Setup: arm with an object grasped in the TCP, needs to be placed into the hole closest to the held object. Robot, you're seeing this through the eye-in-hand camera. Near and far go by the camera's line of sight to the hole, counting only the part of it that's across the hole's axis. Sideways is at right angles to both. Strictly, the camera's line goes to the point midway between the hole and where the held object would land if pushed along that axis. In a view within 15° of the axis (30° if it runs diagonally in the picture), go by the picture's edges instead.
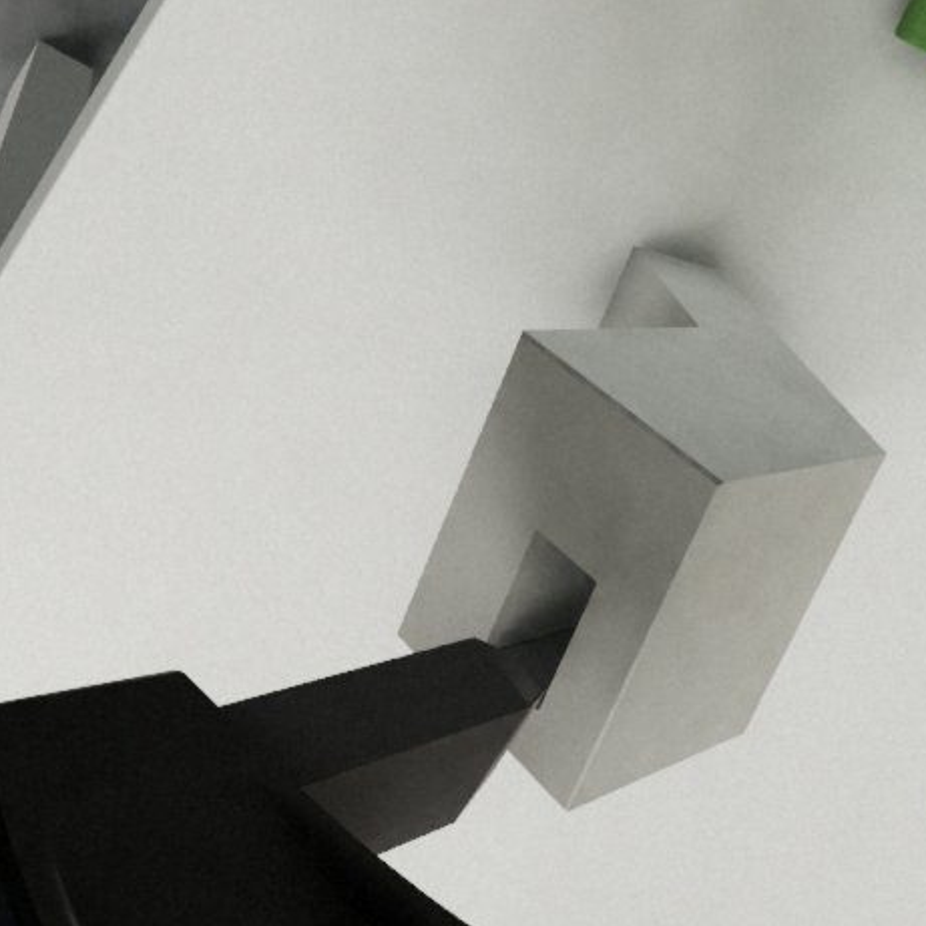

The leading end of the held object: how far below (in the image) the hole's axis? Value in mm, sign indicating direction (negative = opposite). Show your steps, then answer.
Leading end at (508, 714), hole at (537, 619)
Gap along the axis ≈ 14.0 mm
Pushed straight in, it lands at (580, 689)
Its miss has a component of 79.4 px down in the image
Scale that way ≈ 7.84 px/mm
Offset = 79.4 / 7.84 = 10.1 mm
So: 10.1
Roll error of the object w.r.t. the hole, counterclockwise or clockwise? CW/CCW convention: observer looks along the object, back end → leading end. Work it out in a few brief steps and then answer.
Across its leading end, its midline runs from (493, 695) to (523, 733)
Matched to the hole, that would run from (492, 698) to (524, 730)
So it's rolled about 8° clockwise
So: Clockwise
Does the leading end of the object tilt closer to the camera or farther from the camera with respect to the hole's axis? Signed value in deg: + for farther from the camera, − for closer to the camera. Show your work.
If it were straight, the object would be seen about 45° from end-on
It's seen about 44° from end-on
Its back end leans 45 - 44 = 1° closer to the camera, so its leading end points farther from the camera
So: 1
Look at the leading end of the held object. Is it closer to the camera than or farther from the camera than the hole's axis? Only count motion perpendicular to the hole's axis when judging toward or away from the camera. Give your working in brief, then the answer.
Leading end at (508, 714), hole at (537, 619)
Gap along the axis ≈ 14.0 mm
Pushed straight in, it lands at (580, 689)
Its miss has a component of 23.4 px closer to the camera
Scale that way ≈ 5.59 px/mm
Offset = 23.4 / 5.59 = 4.2 mm
So: Closer
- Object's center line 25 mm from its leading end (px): (355, 767)
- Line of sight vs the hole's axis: 43°
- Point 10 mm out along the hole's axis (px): (486, 633)
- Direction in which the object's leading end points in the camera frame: [0.63, 0.04, 0.78]
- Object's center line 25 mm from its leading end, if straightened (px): (353, 767)
